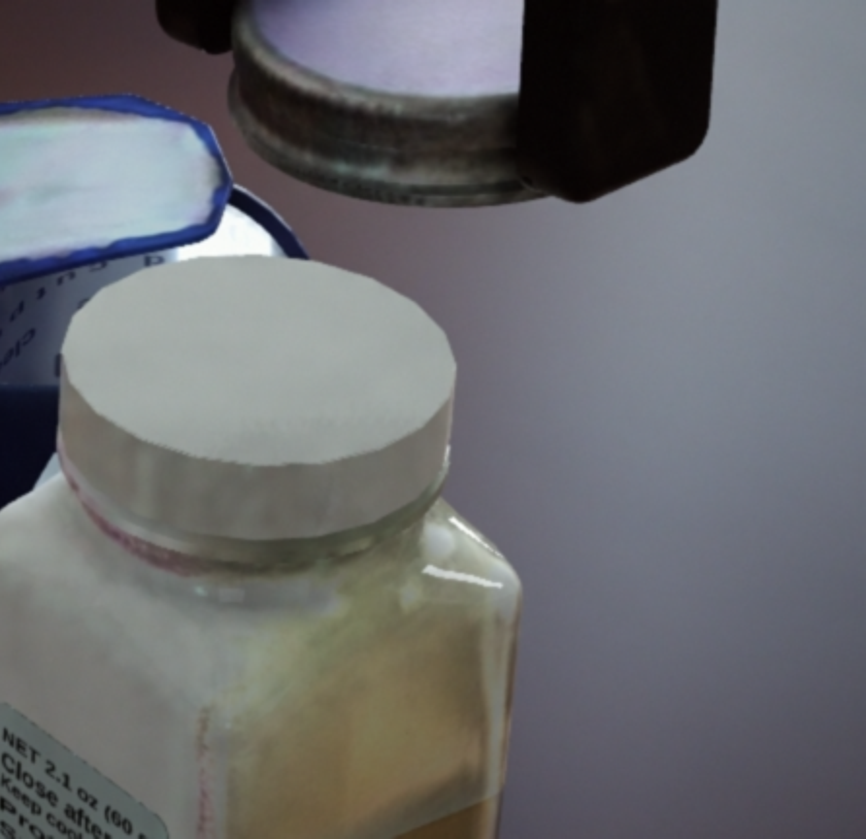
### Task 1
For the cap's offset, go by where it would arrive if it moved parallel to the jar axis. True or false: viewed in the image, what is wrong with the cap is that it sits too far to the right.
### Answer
True

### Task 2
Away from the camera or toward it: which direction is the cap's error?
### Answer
Away from the camera.

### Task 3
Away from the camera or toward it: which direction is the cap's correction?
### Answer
Toward the camera.

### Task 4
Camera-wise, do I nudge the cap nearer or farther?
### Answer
nearer

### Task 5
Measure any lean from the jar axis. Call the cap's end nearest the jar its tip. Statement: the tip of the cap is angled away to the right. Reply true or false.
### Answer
true
